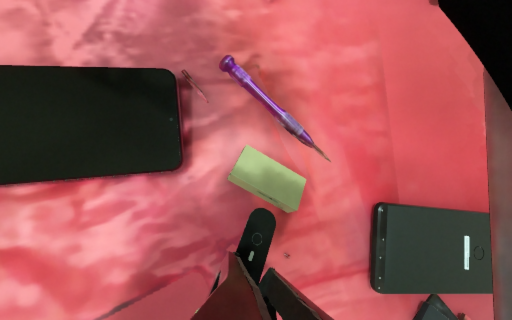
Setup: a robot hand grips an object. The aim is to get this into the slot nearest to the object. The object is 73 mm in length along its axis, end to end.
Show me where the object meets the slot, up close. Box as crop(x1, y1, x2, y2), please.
crop(210, 170, 340, 300)
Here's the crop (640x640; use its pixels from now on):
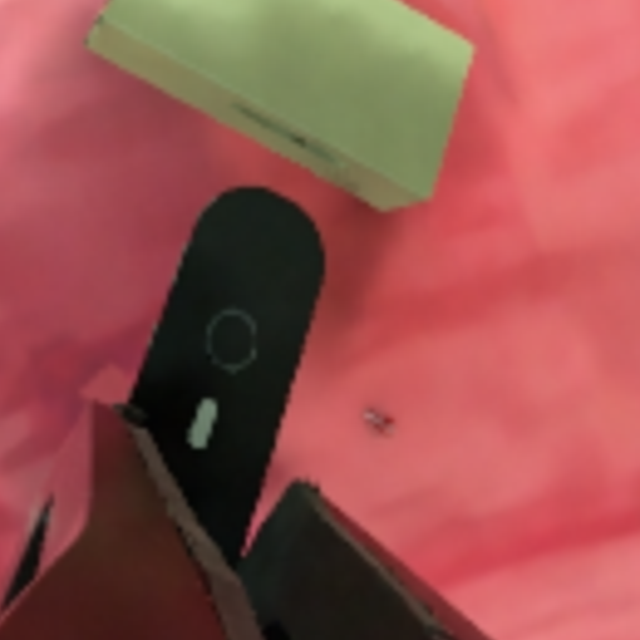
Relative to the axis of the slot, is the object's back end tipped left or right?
Right
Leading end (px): (278, 193)
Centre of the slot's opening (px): (289, 135)
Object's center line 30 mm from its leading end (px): (190, 455)
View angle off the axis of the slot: 69°
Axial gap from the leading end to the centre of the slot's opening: 9.5 mm
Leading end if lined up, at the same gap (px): (264, 200)
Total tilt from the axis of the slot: 3°
